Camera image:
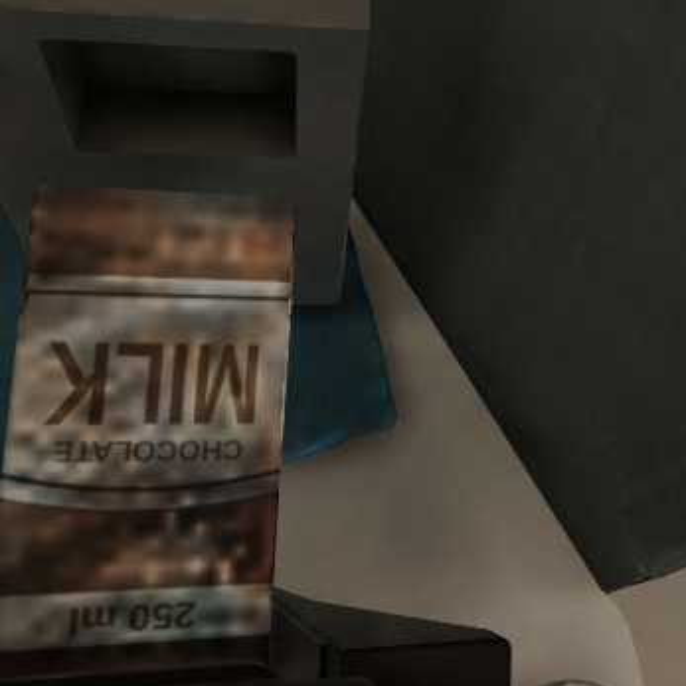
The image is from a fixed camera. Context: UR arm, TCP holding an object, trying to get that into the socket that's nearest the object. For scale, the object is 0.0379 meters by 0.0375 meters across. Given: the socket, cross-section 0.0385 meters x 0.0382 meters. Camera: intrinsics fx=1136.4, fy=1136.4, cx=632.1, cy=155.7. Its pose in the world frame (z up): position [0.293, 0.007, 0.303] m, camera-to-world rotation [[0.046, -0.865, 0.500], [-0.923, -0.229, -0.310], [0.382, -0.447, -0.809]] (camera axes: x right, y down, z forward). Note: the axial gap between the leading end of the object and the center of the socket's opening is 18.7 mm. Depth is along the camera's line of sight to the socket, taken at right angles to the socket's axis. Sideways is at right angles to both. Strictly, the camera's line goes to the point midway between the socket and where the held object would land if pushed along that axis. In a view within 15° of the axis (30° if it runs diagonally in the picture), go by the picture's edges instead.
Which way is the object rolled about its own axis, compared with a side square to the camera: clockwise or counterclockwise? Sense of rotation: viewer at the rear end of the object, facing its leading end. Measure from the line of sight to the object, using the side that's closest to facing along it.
Counterclockwise
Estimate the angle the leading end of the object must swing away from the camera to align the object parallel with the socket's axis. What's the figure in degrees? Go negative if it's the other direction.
16
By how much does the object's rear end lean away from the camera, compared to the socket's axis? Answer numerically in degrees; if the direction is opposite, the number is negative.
16
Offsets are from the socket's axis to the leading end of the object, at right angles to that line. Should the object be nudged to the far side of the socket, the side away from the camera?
No
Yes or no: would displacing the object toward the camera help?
Yes
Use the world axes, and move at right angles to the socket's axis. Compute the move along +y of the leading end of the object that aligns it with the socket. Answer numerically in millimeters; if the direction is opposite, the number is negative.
0.6
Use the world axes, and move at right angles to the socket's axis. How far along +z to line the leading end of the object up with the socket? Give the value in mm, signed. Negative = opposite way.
2.7
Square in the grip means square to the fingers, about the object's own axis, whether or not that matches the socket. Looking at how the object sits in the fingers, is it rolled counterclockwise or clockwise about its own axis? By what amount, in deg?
Counterclockwise, 1°
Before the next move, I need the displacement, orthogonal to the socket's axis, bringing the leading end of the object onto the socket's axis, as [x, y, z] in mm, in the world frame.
[-0.1, 0.6, 2.7]
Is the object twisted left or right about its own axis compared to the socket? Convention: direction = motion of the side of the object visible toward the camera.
Right
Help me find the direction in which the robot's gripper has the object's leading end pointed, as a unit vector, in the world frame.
[0.95, 0.16, 0.28]
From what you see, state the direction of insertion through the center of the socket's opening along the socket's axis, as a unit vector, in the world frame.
[0.99, 0.16, 0.00]
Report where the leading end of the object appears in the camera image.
(174,209)
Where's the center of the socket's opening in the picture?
(180,104)
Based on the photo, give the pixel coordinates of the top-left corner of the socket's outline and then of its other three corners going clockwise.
(36,38), (296,51), (295,157), (76,151)
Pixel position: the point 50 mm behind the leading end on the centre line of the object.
(147,519)
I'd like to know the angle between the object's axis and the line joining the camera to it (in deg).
82°
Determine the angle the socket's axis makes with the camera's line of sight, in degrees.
61°
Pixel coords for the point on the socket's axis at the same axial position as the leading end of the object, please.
(171,202)
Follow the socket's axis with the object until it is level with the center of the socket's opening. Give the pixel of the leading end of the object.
(183,112)
